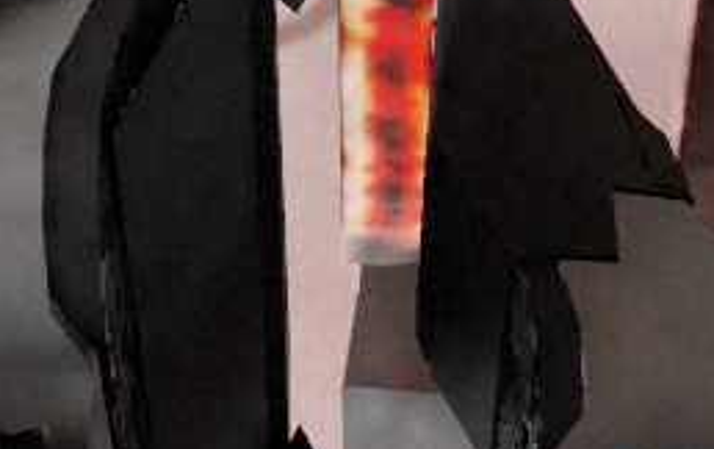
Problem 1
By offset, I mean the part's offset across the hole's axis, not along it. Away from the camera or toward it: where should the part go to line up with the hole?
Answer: Away from it
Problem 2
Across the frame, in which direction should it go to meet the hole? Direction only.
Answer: right
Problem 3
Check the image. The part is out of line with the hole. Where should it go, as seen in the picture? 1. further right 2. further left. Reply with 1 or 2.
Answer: 1
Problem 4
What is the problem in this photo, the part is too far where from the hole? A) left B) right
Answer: A
